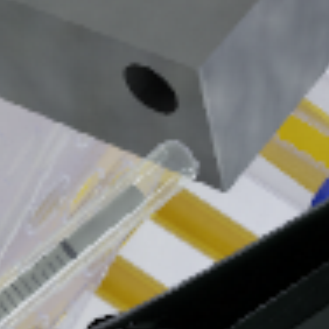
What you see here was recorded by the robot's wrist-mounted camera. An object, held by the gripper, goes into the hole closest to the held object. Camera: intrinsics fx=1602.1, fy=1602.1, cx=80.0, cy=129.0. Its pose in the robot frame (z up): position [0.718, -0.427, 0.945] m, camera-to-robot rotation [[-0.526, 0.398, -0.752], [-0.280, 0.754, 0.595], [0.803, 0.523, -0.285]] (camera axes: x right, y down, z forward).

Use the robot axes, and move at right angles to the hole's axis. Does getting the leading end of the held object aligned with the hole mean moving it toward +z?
No
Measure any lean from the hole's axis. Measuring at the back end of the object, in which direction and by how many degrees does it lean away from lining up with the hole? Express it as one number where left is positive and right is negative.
+10°
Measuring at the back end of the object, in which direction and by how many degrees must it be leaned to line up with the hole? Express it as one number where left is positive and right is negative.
-10°
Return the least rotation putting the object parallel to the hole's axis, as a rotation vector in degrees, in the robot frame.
[6, -14, -15]
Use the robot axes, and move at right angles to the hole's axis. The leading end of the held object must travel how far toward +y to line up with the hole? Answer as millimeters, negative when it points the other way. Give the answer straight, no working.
-3.0
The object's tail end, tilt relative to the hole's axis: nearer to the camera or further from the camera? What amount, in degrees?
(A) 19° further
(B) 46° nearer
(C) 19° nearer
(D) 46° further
A
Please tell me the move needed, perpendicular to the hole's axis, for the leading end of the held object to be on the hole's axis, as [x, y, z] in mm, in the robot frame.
[1.3, -3.0, -8.2]
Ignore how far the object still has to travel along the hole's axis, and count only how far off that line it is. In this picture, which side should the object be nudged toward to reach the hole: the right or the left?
It should be nudged toward the left.
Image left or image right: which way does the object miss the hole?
Image right
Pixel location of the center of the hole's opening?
(150, 89)
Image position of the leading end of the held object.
(188, 152)
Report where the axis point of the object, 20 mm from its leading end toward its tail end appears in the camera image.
(65, 253)
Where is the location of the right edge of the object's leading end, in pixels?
(203, 170)
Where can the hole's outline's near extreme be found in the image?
(161, 76)
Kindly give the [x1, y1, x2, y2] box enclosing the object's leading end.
[174, 134, 203, 170]
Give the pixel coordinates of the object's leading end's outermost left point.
(174, 134)
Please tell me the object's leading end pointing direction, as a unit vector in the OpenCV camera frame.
[0.77, -0.62, 0.14]
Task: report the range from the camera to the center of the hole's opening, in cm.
20.1 cm
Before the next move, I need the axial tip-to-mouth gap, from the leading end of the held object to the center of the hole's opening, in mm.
2.8 mm
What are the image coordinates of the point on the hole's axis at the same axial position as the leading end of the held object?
(137, 104)
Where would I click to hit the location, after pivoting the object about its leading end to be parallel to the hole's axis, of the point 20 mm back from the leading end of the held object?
(94, 264)
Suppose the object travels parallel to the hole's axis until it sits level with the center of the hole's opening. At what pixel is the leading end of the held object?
(201, 137)
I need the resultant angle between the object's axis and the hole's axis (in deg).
21°
